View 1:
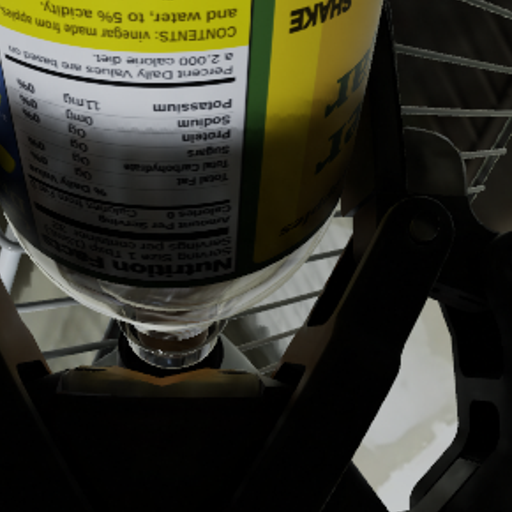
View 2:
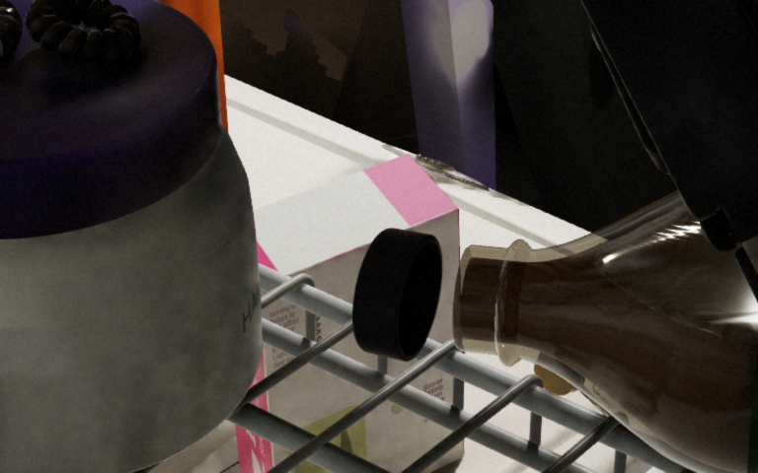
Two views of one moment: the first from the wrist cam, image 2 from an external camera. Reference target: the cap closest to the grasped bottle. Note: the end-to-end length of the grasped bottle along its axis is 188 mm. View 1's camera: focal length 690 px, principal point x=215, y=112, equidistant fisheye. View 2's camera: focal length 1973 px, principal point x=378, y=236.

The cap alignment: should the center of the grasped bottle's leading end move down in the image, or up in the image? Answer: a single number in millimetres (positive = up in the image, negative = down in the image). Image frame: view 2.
-2.2
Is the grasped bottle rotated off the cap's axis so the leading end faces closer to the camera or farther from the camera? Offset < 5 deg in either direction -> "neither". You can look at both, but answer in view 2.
Closer
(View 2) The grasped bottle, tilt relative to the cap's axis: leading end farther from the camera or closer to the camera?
Closer
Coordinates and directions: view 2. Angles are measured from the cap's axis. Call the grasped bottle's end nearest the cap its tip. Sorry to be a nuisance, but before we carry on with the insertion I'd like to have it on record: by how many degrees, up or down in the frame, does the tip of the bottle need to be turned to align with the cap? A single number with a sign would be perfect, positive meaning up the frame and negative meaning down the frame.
+6°
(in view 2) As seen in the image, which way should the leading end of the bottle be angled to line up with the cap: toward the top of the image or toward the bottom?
top
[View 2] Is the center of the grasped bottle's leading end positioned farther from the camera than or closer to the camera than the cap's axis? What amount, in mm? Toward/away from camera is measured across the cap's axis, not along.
Farther, 0.7 mm
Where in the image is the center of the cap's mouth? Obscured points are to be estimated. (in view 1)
x=171, y=346
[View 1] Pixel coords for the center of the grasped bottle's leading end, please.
x=172, y=331
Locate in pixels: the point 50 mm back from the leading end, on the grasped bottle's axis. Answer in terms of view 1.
x=171, y=205
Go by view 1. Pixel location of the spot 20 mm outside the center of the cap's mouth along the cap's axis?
x=179, y=301
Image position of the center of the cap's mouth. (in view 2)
x=419, y=298
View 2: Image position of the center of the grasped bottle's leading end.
x=462, y=297
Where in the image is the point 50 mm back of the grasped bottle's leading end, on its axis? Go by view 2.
x=681, y=318
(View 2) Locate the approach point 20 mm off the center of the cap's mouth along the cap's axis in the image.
x=501, y=315
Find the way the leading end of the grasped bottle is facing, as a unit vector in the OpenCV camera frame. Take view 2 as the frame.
[-0.97, -0.09, 0.22]
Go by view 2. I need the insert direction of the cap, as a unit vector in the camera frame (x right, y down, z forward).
[-0.92, -0.18, 0.34]
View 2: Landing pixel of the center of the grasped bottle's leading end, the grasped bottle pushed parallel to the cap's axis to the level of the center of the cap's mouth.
x=422, y=289
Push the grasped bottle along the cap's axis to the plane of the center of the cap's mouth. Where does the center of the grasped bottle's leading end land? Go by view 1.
x=168, y=352
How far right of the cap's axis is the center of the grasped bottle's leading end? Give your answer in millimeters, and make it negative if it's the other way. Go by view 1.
-0.4
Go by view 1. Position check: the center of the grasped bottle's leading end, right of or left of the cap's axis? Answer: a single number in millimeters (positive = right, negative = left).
-0.4
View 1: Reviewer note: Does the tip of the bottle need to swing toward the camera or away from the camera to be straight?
The tip needs to swing 7° toward the camera.
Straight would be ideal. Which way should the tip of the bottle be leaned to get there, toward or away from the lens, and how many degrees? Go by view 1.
Toward the lens, 7°
